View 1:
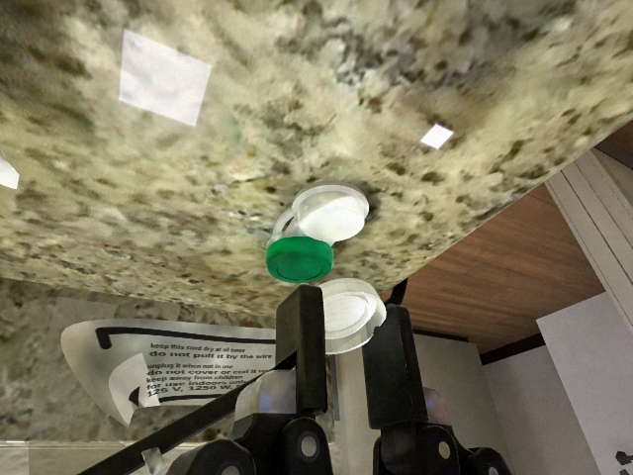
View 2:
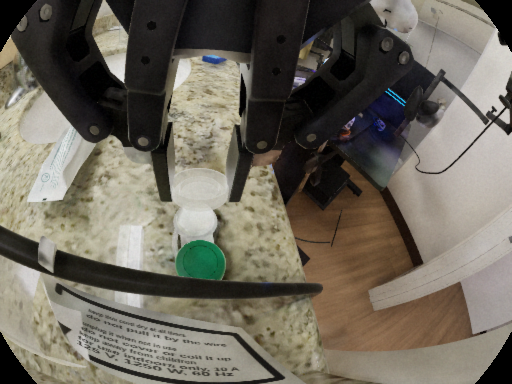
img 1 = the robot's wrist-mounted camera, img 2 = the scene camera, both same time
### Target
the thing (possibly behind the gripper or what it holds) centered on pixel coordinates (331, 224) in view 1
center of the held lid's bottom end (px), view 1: (336, 309)
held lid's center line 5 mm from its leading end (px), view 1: (340, 320)
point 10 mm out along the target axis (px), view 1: (333, 245)
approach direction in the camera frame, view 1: [-0.04, -0.82, 0.58]
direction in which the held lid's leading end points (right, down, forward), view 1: [-0.20, -0.59, 0.78]
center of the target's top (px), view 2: (195, 216)
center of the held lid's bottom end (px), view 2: (199, 193)
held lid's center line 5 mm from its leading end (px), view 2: (200, 185)
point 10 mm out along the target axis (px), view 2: (195, 208)
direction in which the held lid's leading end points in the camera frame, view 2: [-0.18, 0.83, 0.53]
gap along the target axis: 34.5 mm
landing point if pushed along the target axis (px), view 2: (199, 222)
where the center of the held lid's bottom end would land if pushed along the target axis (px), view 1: (330, 232)
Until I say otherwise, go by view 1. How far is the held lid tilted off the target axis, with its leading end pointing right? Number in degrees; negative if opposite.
-11
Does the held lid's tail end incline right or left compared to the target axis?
right
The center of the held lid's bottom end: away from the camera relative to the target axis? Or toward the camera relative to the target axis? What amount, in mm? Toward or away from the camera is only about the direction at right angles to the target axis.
away, 5.6 mm
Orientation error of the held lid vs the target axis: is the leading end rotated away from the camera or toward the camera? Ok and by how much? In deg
away, 17°
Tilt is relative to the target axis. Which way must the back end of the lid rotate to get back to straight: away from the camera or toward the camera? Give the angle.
Away from the camera, 17°
